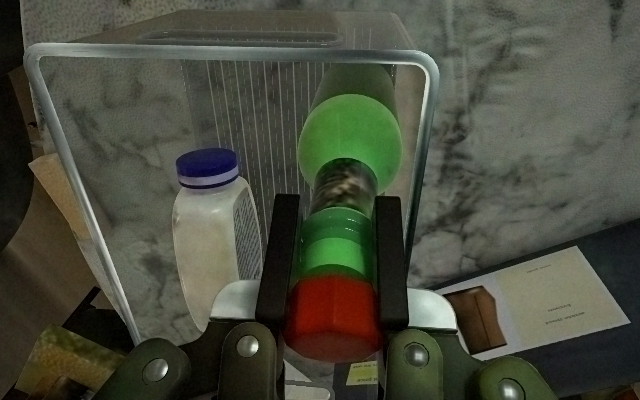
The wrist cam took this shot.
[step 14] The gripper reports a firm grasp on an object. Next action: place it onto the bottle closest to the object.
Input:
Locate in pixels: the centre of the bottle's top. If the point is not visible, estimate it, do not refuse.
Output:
(334,293)
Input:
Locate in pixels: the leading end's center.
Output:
(334,297)
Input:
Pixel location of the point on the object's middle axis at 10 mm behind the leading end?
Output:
(332,334)
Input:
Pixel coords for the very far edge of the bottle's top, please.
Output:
(332,320)
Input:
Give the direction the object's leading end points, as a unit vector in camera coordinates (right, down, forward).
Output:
[0.06, -0.76, 0.65]
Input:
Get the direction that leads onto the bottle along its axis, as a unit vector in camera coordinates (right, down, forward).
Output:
[0.11, -0.53, 0.84]
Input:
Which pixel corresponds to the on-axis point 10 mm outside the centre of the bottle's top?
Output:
(331,322)
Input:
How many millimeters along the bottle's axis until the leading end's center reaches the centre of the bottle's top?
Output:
4.0 mm
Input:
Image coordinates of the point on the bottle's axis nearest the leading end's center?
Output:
(333,304)
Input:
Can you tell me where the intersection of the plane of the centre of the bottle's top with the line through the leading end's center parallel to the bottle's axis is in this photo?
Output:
(335,286)
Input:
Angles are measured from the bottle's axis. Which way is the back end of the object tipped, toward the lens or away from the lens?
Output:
Away from the lens
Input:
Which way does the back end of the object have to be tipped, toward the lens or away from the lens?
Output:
Toward the lens
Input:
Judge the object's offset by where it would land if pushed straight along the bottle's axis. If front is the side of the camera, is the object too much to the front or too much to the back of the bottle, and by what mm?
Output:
Too much to the front, 2.7 mm.
